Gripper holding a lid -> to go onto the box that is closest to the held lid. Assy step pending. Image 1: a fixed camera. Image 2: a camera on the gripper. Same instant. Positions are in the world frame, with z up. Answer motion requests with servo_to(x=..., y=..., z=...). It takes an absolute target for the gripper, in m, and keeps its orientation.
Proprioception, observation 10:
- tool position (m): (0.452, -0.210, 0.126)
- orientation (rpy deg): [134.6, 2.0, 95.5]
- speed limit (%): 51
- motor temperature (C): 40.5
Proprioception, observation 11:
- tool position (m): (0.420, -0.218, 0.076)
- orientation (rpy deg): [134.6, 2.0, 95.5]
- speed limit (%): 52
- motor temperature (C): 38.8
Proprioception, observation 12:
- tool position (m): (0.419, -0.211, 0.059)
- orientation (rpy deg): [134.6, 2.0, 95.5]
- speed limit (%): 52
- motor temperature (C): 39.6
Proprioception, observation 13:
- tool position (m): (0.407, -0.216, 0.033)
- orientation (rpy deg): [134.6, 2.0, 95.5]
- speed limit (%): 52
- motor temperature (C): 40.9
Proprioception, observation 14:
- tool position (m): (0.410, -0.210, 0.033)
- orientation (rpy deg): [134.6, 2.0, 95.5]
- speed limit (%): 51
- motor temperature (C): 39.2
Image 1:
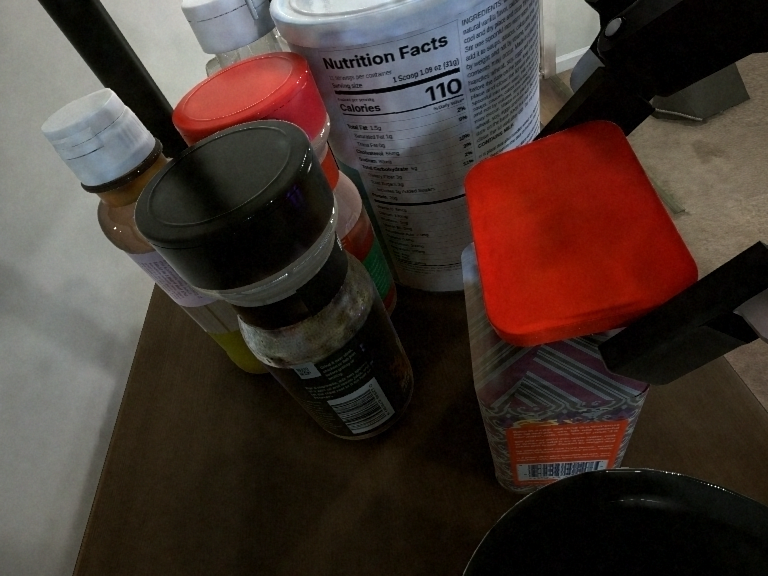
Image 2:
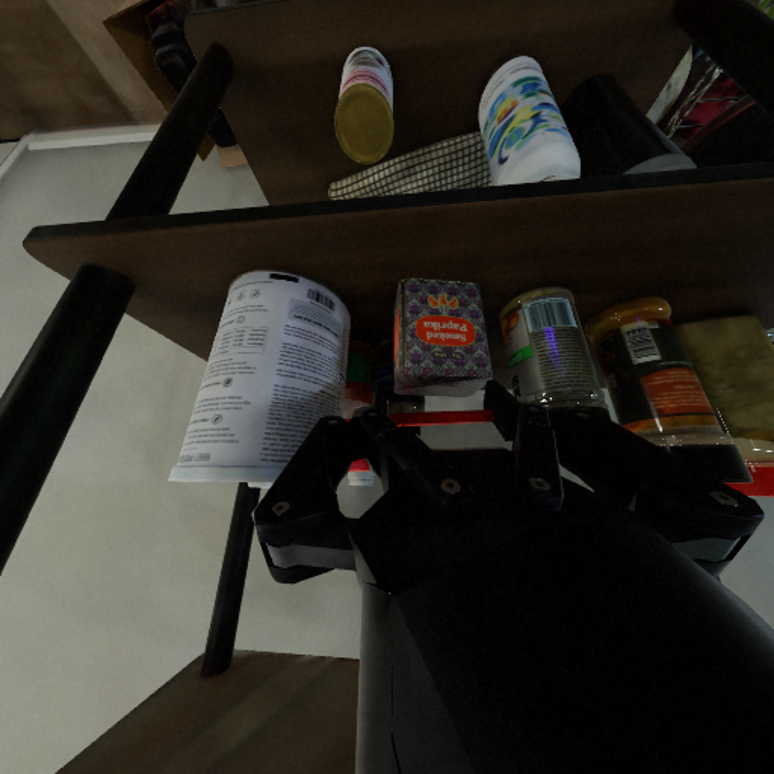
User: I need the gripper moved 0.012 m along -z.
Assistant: servo_to(x=0.410, y=-0.210, z=0.021)
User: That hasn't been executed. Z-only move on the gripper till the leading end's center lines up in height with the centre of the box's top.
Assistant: servo_to(x=0.410, y=-0.210, z=0.010)
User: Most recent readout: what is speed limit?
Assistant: 51%
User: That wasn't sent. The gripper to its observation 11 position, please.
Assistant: servo_to(x=0.420, y=-0.218, z=0.076)
